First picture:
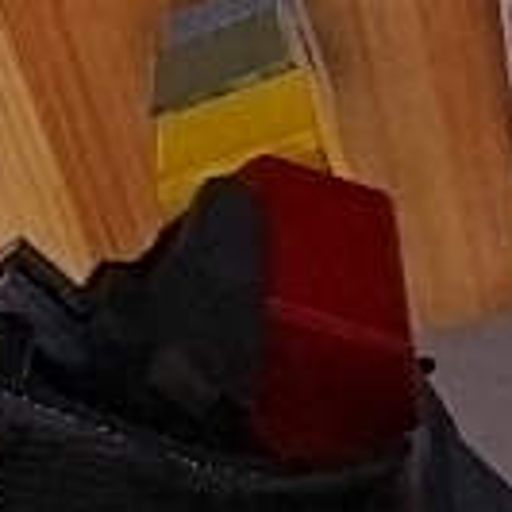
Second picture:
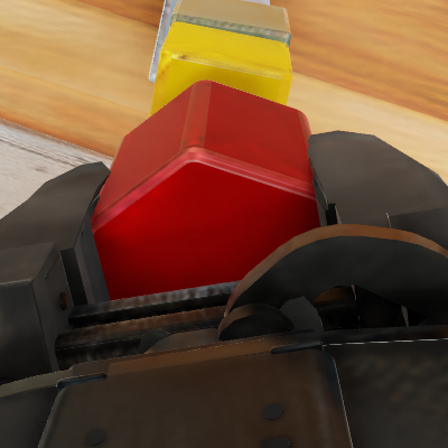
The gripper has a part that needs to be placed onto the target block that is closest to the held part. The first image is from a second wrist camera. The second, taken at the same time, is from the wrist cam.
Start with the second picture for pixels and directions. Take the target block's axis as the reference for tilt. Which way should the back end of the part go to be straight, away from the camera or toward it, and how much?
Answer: Away from the camera, 3 degrees.
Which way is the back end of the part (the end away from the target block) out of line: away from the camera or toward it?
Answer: Toward it
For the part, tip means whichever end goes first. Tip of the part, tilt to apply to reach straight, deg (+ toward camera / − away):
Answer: 3°
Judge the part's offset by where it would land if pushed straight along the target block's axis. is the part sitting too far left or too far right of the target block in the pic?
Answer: too far right
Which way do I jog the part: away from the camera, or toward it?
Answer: toward
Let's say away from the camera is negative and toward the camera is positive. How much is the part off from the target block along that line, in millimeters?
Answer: -4.0 mm
